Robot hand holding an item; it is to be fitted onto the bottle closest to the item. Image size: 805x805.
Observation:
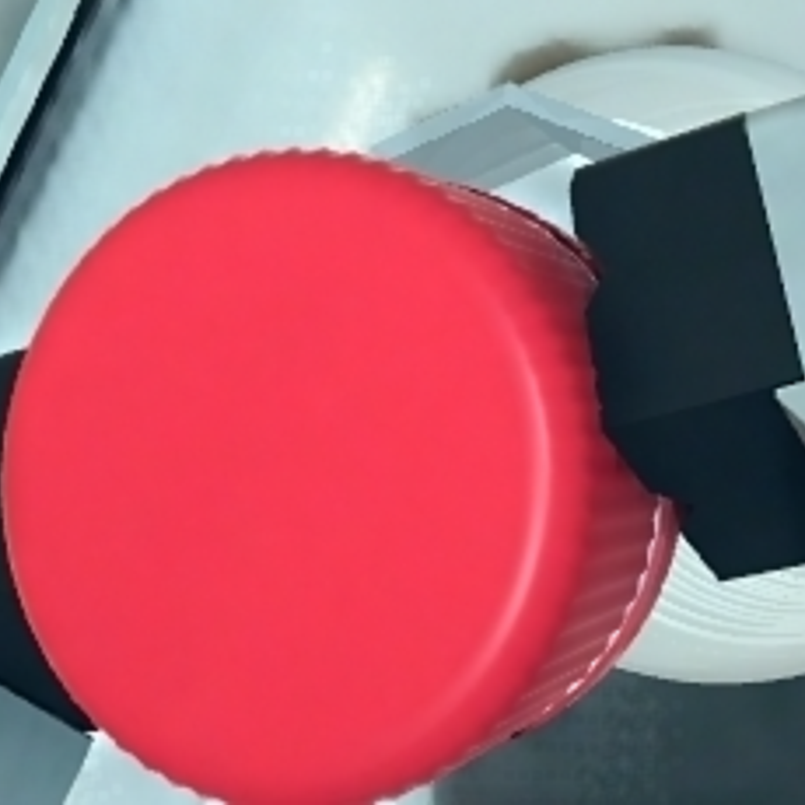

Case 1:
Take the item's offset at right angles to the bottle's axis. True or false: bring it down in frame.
False
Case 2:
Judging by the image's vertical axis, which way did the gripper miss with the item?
Down
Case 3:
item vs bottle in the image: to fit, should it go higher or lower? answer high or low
high
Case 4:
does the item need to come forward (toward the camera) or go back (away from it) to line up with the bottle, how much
forward, 2.7 mm
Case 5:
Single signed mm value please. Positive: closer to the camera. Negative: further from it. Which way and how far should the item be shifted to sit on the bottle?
2.7
